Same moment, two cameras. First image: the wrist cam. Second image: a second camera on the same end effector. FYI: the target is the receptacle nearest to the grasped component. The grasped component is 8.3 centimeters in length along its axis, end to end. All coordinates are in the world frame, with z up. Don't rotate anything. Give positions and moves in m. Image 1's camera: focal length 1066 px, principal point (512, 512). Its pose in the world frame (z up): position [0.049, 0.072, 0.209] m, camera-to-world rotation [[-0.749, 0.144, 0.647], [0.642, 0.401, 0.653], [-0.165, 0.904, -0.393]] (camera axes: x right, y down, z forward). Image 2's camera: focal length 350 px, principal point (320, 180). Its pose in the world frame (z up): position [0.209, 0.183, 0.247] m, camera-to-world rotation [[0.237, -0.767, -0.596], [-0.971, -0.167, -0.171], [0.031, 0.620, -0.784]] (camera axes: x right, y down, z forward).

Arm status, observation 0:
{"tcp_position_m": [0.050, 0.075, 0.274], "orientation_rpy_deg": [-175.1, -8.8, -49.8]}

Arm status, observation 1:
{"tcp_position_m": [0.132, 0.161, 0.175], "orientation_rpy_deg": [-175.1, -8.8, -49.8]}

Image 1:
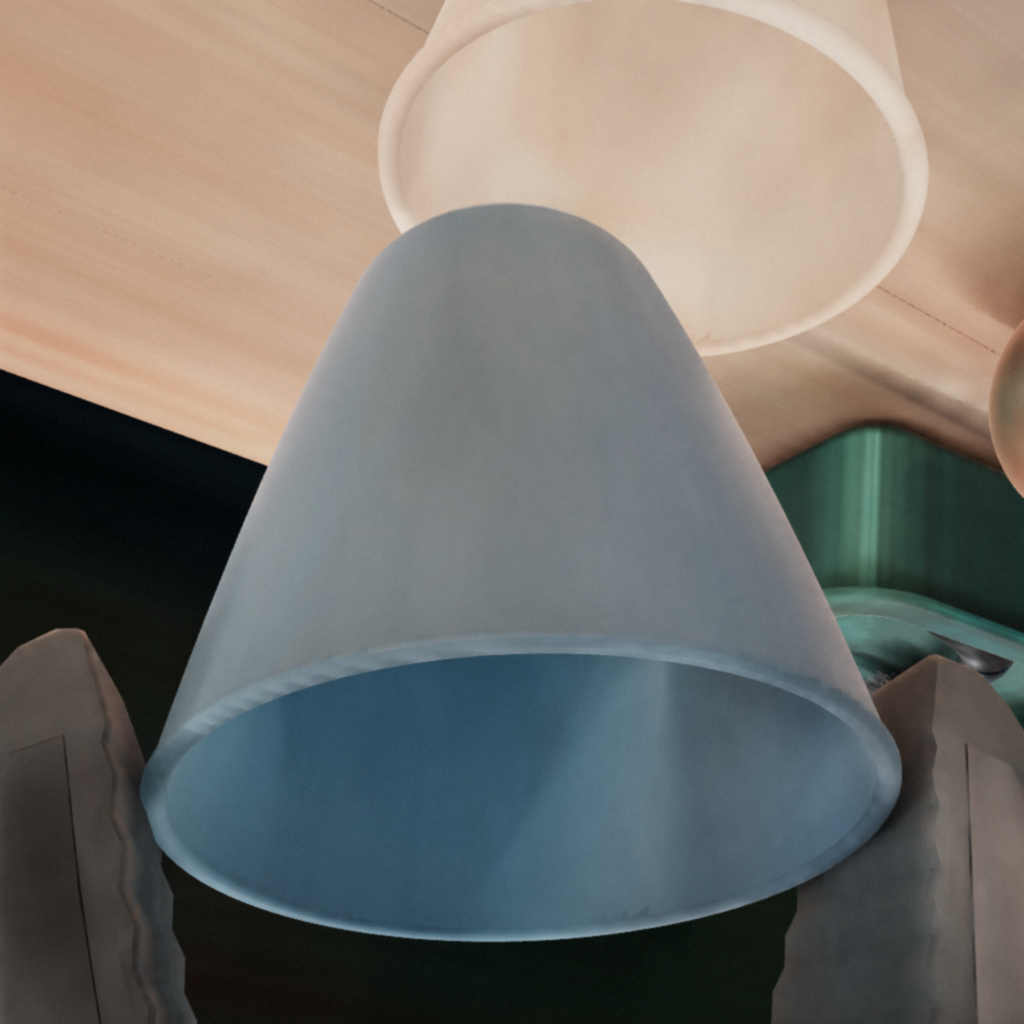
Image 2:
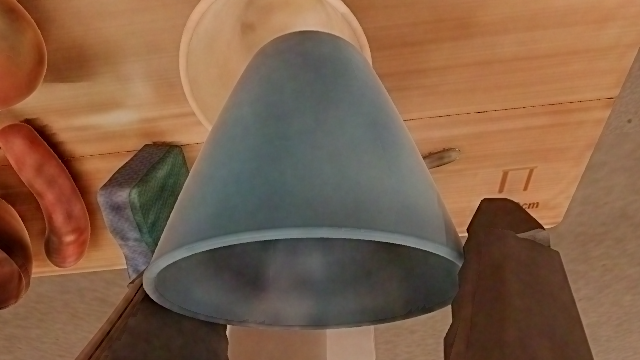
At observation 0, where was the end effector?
[0.050, 0.075, 0.274]
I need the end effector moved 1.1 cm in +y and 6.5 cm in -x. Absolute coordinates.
[0.067, 0.172, 0.175]
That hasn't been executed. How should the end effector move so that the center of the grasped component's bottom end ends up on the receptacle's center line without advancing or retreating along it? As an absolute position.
[0.118, 0.173, 0.175]
